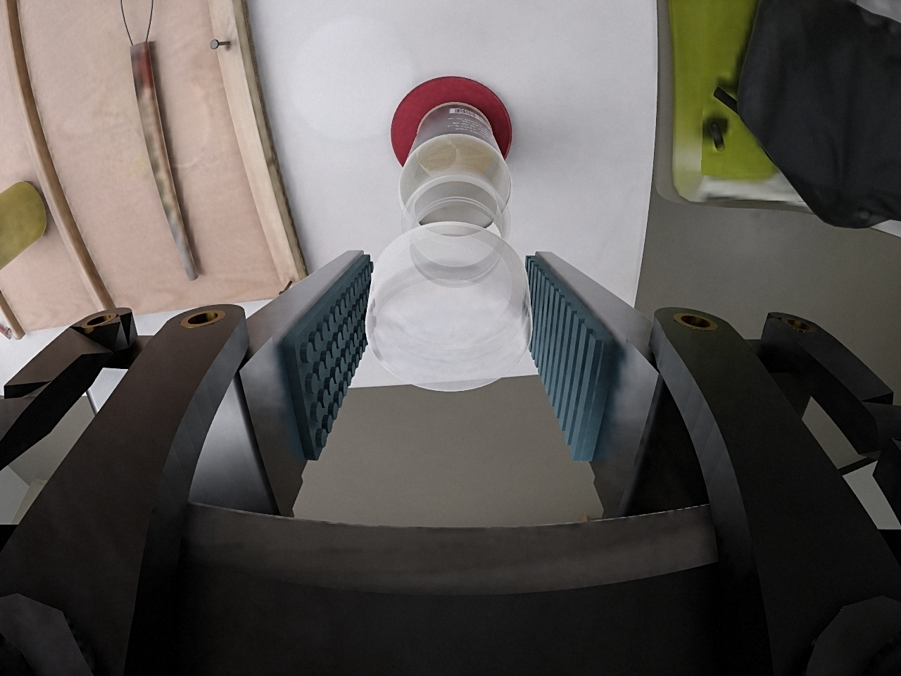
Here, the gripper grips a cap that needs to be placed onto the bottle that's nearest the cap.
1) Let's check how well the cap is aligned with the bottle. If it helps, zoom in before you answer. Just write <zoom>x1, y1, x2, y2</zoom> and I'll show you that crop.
<zoom>350, 130, 660, 440</zoom>
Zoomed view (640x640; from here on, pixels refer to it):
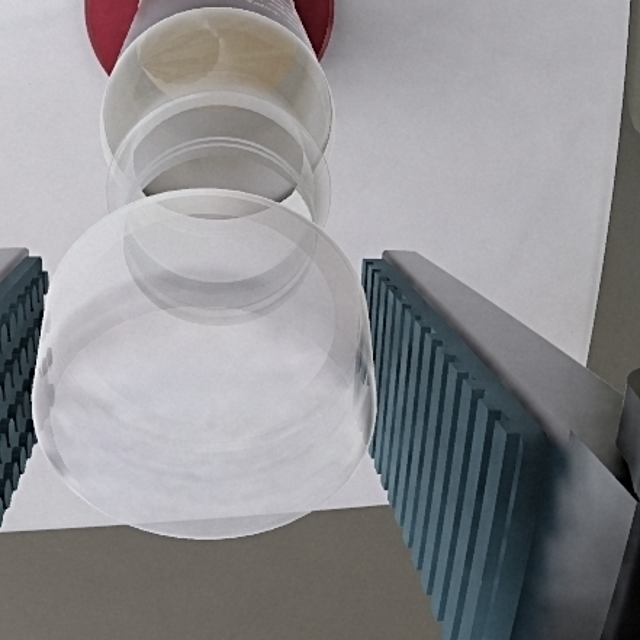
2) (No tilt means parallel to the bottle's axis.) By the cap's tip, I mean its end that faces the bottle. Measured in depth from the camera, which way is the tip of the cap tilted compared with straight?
Toward the camera
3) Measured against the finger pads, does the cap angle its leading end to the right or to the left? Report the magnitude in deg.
1° right
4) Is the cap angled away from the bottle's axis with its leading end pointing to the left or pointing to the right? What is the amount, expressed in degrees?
0°
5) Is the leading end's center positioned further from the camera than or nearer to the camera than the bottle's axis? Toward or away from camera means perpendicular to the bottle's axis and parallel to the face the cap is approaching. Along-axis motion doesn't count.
Nearer
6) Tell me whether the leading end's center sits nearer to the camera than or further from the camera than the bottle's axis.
Nearer
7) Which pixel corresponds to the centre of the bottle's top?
[219, 237]
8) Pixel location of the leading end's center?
[206, 327]
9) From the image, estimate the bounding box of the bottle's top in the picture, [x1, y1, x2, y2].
[121, 146, 316, 319]
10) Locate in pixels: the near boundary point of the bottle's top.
[219, 144]
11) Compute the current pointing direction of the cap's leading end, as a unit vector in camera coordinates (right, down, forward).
[0.01, -0.68, 0.73]
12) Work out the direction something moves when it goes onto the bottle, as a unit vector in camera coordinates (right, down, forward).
[0.01, -0.64, 0.77]
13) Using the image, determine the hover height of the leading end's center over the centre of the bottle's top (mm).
35.3
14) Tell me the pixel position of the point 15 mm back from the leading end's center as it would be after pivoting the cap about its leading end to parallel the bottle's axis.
[205, 397]
